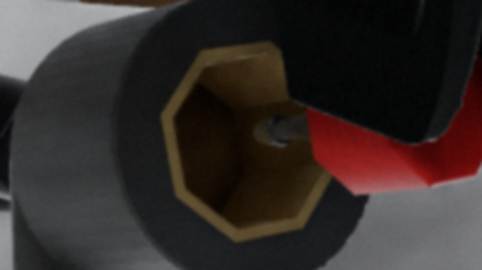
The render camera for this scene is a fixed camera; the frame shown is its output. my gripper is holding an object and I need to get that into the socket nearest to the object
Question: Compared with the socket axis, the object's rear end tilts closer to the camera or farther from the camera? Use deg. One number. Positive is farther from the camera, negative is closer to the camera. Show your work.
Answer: If it were straight, the object would be seen about 32° from end-on
It's seen about 37° from end-on
Its rear end leans 37 - 32 = 5° farther from the camera, so its leading end points closer to the camera
So: 5
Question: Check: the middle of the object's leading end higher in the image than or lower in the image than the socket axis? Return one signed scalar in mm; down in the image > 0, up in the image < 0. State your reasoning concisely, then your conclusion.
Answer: Leading end at (258, 133), socket at (252, 140)
Gap along the axis ≈ 2.4 mm
Pushed straight in, it lands at (248, 135)
Its miss has a component of 6.2 px up in the image
Scale that way ≈ 8.06 px/mm
Offset = 6.2 / 8.06 = 0.8 mm
So: -0.8
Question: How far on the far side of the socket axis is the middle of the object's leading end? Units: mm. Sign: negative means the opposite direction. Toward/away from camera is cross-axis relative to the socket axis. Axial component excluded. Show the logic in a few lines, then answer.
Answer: Leading end at (258, 133), socket at (252, 140)
Gap along the axis ≈ 2.4 mm
Pushed straight in, it lands at (248, 135)
Its miss has a component of 3.1 px closer to the camera
Scale that way ≈ 6.98 px/mm
Offset = 3.1 / 6.98 = 0.4 mm
So: -0.4
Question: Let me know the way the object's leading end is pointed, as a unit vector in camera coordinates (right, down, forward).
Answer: [-0.72, 0.06, 0.69]
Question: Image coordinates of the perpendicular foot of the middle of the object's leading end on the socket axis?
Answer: (262, 139)
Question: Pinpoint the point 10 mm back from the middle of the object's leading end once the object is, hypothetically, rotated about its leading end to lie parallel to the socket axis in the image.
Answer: (302, 126)
